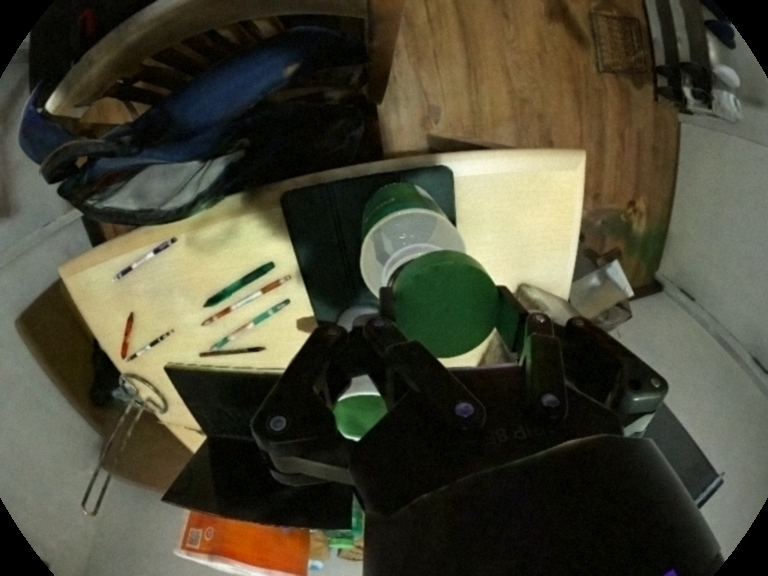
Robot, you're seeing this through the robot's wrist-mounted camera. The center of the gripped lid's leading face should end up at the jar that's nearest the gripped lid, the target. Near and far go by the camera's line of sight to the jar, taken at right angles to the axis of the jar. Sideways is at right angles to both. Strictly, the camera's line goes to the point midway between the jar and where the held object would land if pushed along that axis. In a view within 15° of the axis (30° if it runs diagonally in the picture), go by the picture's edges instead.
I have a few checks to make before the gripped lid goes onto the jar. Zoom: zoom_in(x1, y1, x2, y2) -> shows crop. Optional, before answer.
zoom_in(360, 220, 520, 380)
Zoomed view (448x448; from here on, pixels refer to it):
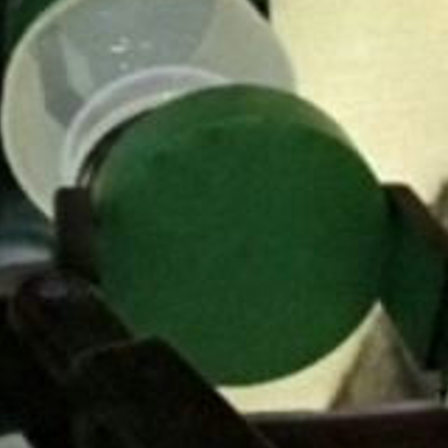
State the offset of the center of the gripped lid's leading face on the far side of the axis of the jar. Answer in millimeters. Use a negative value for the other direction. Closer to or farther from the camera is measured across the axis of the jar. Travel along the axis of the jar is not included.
-3.0
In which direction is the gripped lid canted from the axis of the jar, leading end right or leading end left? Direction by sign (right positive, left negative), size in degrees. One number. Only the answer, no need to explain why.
1
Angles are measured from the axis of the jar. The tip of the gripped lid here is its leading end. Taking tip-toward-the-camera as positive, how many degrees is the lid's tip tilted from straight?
-7 degrees
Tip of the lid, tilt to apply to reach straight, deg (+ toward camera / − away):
7°
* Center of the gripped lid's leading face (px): (231, 222)
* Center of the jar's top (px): (178, 200)
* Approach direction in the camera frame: [-0.06, -0.52, 0.85]
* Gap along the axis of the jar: 18.8 mm
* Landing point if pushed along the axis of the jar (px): (213, 176)
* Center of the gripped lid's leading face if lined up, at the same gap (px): (193, 248)
